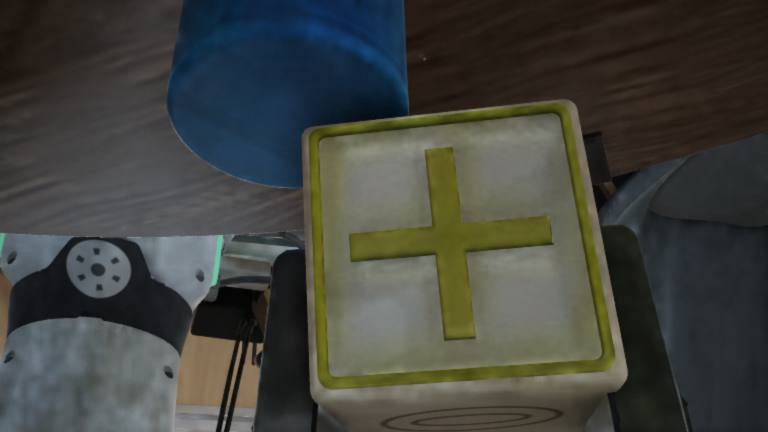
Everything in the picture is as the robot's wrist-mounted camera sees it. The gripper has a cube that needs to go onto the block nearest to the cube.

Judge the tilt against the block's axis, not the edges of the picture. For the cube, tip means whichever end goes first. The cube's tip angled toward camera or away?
toward

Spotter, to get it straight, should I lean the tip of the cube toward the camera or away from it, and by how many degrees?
Away from the camera, 9°

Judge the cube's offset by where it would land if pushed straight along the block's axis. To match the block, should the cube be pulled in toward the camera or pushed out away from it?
Pulled in

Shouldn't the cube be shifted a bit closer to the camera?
Yes
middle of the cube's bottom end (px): [443, 172]
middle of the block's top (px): [289, 122]
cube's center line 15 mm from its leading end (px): [451, 288]
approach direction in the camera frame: [-0.02, -0.83, 0.55]
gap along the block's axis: 5.3 mm
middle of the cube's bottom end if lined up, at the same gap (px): [286, 156]
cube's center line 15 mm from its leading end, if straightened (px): [451, 279]
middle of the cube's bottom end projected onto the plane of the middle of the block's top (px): [440, 138]
